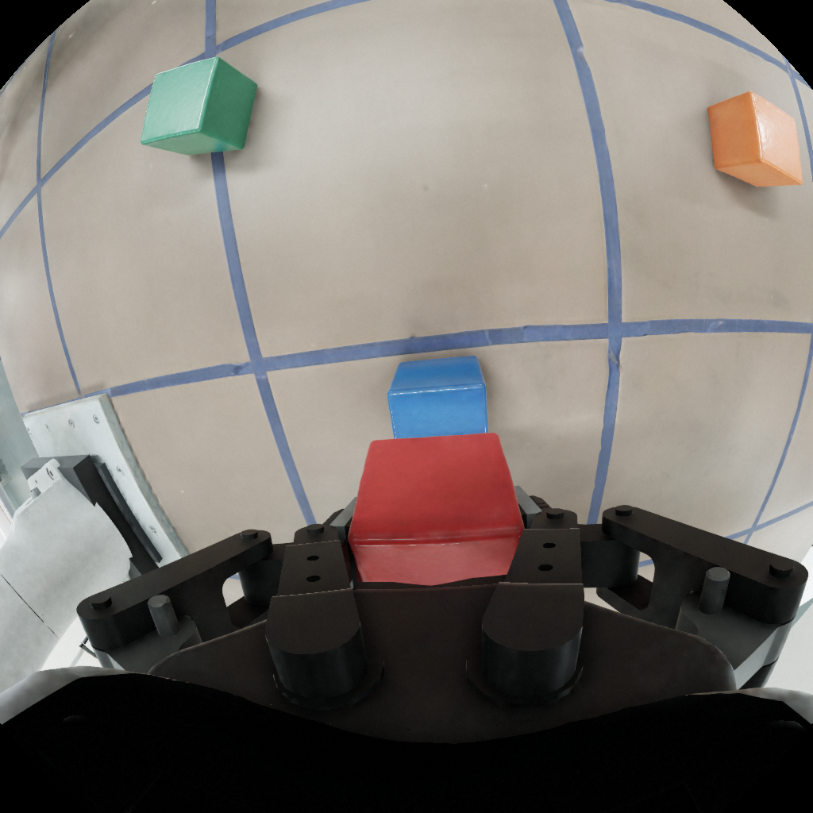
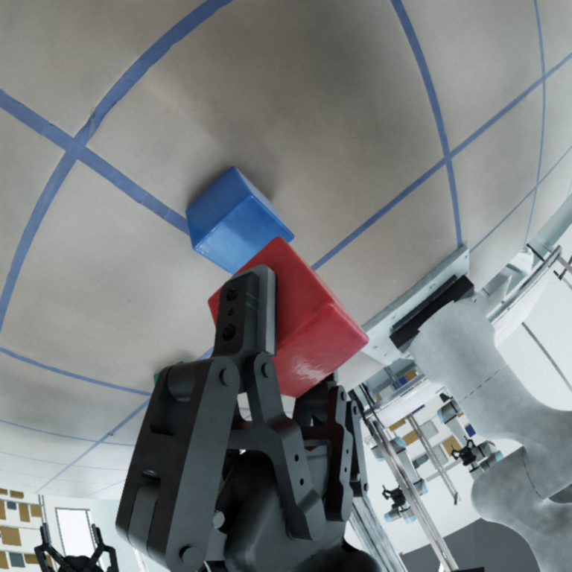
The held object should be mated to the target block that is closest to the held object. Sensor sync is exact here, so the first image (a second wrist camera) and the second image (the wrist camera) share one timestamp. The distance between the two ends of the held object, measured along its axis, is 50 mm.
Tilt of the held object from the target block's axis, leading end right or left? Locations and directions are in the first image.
Left
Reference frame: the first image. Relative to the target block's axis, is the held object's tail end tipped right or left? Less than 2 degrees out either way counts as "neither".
Right
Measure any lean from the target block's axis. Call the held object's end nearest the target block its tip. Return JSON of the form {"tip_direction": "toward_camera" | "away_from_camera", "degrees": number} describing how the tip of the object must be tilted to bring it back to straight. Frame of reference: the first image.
{"tip_direction": "away_from_camera", "degrees": 4.4}
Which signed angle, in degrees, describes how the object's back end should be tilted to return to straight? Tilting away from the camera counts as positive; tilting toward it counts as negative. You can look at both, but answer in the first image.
-4.4°
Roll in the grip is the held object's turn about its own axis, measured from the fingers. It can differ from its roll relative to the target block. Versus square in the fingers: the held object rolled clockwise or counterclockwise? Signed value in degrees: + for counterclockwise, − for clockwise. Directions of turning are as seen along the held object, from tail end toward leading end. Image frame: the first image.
-0.8
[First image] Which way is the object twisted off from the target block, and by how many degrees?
Clockwise, 2.1°
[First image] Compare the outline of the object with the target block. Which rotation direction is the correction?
Counterclockwise
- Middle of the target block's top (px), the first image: x=439, y=433
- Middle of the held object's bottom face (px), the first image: x=437, y=482
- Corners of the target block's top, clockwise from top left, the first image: x=385, y=394, x=485, y=385, x=488, y=469, x=400, y=475
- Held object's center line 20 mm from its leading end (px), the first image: x=438, y=518
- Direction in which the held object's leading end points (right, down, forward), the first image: [0.05, -0.49, 0.87]
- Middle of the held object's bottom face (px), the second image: x=268, y=289
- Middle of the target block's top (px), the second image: x=246, y=243
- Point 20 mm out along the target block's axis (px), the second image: x=256, y=263
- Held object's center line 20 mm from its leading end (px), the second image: x=283, y=314
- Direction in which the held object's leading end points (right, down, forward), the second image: [-0.41, -0.61, 0.67]
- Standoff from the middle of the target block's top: 41.4 mm
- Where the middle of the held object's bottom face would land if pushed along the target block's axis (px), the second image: x=246, y=243
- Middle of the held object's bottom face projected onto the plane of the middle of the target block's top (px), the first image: x=439, y=433
